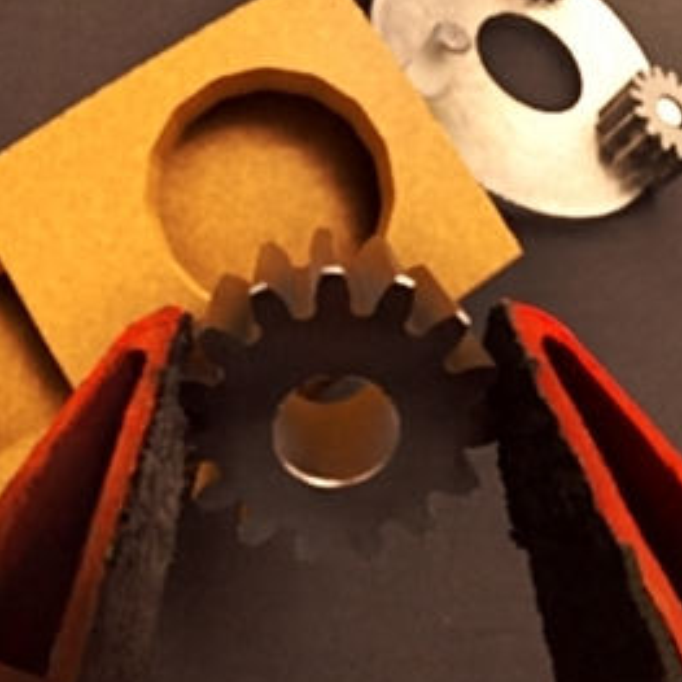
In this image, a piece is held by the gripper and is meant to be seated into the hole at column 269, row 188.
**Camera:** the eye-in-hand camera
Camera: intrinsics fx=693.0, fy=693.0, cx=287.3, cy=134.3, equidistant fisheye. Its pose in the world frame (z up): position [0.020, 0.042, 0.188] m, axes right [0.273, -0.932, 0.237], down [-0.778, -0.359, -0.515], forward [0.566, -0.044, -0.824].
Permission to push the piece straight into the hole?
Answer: No. Tilt the piece's back end 15.1° toward the top of the picture, pivoting on its leading end. Shift the piece 9 mm to the left and 28 mm toward the top of the picture. Then slide it straight in.

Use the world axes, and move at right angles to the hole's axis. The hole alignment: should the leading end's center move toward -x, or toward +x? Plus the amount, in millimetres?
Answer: 22 mm +x

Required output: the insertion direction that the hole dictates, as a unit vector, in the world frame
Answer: [0.39, -0.09, -0.92]

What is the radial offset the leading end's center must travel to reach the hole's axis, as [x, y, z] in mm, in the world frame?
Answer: [22.2, 18.1, 7.5]

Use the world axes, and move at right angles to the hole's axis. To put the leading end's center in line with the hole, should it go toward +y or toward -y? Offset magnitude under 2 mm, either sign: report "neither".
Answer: +y

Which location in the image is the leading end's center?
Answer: (327, 359)

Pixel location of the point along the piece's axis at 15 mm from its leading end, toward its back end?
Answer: (332, 399)

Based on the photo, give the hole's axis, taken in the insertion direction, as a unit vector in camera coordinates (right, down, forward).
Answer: [-0.02, 0.21, 0.98]

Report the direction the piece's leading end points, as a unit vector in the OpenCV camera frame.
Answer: [0.01, -0.06, 1.00]

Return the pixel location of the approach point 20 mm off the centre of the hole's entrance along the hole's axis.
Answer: (269, 170)

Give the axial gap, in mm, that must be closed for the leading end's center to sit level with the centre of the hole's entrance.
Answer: Can't tell exactly from nearly end-on: roughly 0 to 11 mm. A look from the side would settle it.

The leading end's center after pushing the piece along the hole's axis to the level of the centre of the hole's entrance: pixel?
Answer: (323, 353)

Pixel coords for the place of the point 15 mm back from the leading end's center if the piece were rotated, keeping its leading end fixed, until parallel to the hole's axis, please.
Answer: (336, 372)
